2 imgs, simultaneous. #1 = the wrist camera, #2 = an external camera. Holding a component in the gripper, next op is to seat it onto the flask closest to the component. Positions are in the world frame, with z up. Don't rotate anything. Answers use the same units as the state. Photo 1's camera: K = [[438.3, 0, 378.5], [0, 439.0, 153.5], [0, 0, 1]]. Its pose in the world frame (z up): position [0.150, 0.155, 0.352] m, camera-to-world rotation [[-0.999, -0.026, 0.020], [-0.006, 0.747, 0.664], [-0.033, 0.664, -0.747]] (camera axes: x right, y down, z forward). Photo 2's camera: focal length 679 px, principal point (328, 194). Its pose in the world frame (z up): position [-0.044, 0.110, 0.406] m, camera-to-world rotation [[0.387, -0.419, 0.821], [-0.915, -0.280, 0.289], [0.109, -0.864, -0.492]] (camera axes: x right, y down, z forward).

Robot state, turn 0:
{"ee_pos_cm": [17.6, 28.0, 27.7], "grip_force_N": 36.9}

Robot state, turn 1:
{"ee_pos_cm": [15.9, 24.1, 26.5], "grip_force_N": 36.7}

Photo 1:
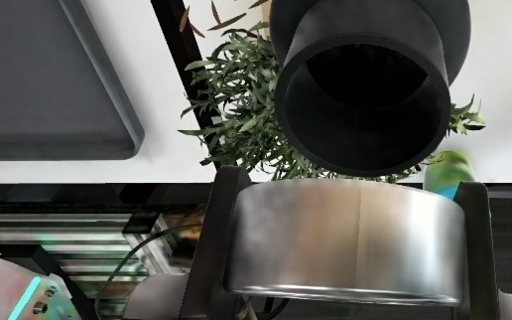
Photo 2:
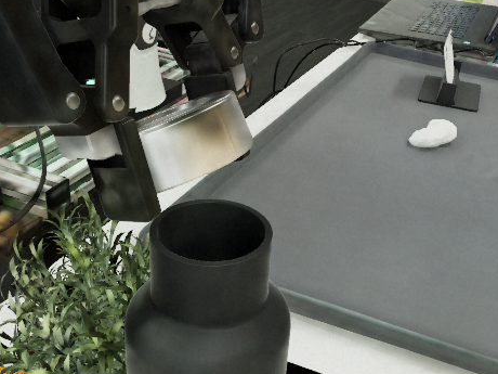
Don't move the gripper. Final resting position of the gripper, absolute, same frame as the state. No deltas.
[15.9, 24.1, 26.5]
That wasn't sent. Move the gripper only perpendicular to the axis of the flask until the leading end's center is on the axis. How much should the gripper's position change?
[-0.2, -1.3, 0.0]
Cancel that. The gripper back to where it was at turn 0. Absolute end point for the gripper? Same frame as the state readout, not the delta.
[17.6, 28.0, 27.7]
